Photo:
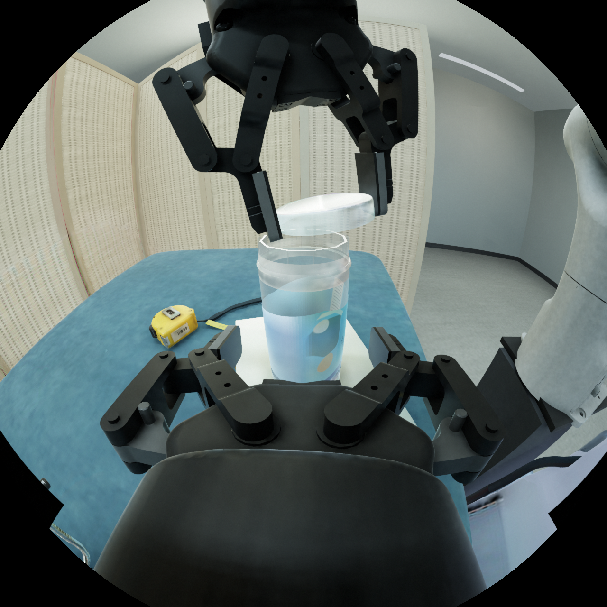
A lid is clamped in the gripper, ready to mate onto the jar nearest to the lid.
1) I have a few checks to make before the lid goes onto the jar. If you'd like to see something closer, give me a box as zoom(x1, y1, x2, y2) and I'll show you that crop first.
zoom(210, 80, 420, 290)
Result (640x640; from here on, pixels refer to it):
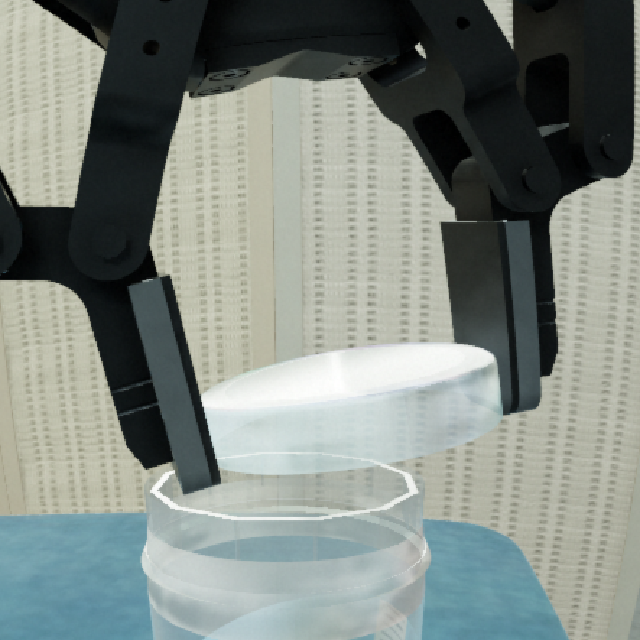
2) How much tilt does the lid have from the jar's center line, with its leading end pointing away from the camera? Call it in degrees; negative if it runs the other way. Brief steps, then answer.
If it were straight, the lid would be seen about 80° from end-on
It's seen about 76° from end-on
Its tail end leans 80 - 76 = 4° toward the camera, so its leading end points away from the camera
Answer: 4
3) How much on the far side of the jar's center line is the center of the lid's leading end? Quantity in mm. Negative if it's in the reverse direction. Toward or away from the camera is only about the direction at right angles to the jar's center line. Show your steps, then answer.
Leading end at [354, 424], jar at [283, 479]
Gap along the axis ≈ 9.7 mm
Pushed straight on, it lands at [353, 473]
Its miss has a component of 6.1 px away from the camera
Scale that way ≈ 1.31 px/mm
Offset = 6.1 / 1.31 = 4.7 mm
Answer: 4.7
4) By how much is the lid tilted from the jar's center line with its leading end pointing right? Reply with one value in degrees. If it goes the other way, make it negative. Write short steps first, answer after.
Leading end at [354, 424]
10 mm back along its center line: [345, 373]
If it were straight, that would be at [354, 372]
The difference has a component of 9.6 px left
At about 5.46 px/mm, that's 9.6 / 5.46 = 1.8 mm
Its tail end leans asin(1.8 / 10) = 10° that way, so its leading end points right
Answer: 10
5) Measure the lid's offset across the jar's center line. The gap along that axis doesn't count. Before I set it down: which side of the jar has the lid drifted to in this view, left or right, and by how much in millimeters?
Right, 13.2 millimeters
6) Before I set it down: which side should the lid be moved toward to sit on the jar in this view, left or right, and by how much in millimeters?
Left, 13.2 millimeters
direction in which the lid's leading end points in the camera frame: [0.19, 0.82, 0.55]
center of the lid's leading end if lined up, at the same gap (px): [282, 428]
